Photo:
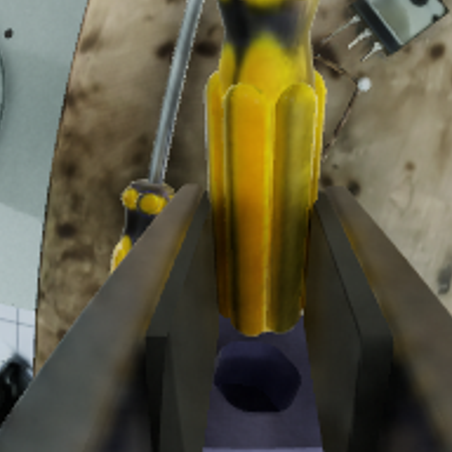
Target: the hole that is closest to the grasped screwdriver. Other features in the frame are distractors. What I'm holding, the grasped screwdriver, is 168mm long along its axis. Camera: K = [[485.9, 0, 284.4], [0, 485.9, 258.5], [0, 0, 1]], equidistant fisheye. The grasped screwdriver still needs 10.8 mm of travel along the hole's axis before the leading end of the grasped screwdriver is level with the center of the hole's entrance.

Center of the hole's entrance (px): (256, 375)
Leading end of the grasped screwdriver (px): (261, 312)
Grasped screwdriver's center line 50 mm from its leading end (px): (265, 68)
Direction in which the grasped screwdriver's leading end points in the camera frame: [-0.04, 0.79, 0.61]
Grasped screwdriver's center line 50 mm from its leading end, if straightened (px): (339, 79)
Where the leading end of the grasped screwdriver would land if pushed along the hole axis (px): (250, 346)
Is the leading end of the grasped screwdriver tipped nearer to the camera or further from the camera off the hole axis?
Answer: Further
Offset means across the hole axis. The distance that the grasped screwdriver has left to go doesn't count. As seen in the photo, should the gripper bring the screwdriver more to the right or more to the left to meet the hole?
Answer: It should bring it more to the right.
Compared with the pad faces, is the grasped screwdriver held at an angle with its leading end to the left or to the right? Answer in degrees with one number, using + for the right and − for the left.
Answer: 0
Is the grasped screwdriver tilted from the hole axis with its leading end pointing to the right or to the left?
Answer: Right
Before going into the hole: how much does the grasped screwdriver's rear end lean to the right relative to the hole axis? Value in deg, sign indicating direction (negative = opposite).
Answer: -13
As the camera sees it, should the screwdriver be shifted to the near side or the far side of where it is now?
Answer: the near side
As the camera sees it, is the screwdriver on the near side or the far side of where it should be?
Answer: the far side
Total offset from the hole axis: 8.1 mm
